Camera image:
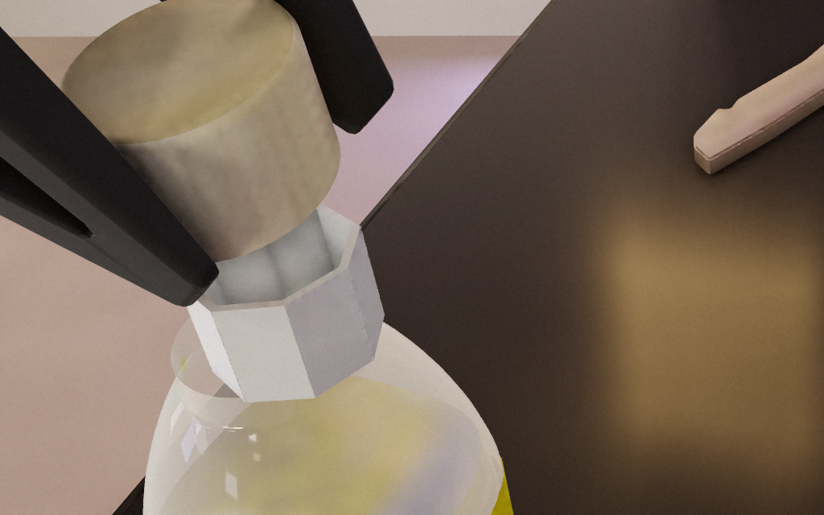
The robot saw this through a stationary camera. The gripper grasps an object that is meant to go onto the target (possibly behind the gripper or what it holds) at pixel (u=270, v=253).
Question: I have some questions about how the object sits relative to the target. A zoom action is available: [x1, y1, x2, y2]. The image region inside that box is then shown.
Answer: [20, 0, 500, 480]
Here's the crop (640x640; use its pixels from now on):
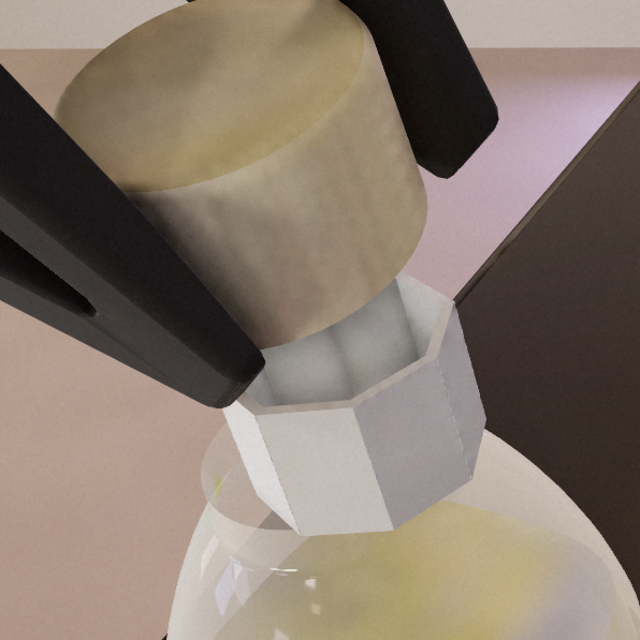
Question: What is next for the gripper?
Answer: Swing the object's rear end 5° to the right and 10° further from the camera, pivoting on its leading end. Move the object 2 mm to the right. Then guide it straight on.
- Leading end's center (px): [277, 236]
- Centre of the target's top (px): [334, 338]
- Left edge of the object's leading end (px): [127, 296]
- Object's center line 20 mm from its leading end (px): [205, 85]
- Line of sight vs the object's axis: 54°
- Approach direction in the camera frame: [0.20, 0.81, 0.55]
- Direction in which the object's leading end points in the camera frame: [0.22, 0.68, 0.70]
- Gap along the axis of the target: 14 mm
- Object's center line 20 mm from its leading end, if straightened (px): [216, 65]
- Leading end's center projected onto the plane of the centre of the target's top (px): [314, 342]
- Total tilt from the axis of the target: 11°
